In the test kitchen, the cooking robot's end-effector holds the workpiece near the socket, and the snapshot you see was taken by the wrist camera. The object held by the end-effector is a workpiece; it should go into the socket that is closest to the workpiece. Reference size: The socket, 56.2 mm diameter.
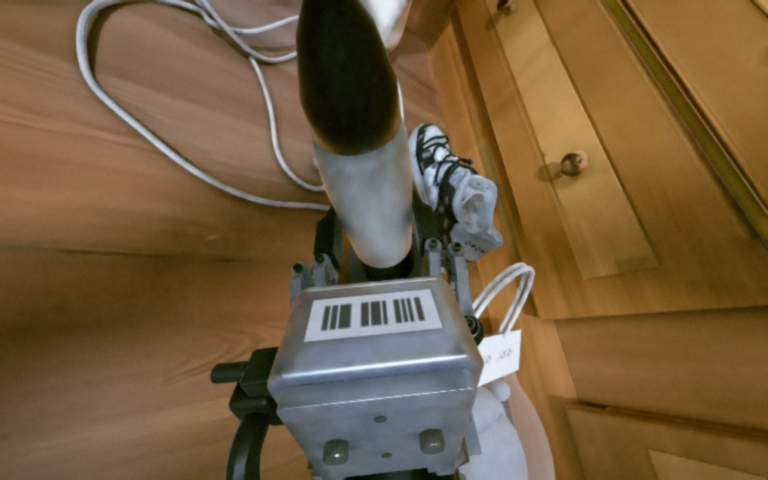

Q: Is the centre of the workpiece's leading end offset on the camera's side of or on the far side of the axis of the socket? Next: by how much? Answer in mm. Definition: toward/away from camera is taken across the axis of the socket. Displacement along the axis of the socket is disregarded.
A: 6 mm to the far side
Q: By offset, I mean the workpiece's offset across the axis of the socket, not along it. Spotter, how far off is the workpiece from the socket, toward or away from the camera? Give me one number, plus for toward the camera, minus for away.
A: -6 mm
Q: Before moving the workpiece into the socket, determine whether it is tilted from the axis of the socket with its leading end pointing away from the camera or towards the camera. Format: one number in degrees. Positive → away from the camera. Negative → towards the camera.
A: 1
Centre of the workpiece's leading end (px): (382, 242)
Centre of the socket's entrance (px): (387, 260)
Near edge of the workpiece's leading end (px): (388, 268)
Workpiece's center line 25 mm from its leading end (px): (379, 229)
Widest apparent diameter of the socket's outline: 54 px
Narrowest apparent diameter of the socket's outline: 49 px
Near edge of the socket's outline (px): (392, 285)
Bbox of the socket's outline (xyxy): [360, 236, 414, 286]
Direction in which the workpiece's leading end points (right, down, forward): [0.10, 0.46, 0.88]
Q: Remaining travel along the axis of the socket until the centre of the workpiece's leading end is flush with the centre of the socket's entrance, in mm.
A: Can't tell exactly at this size: roughly 20 to 46 mm. A closer look would settle it.
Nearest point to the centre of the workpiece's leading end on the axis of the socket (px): (384, 247)
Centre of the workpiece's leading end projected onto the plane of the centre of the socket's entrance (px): (385, 255)
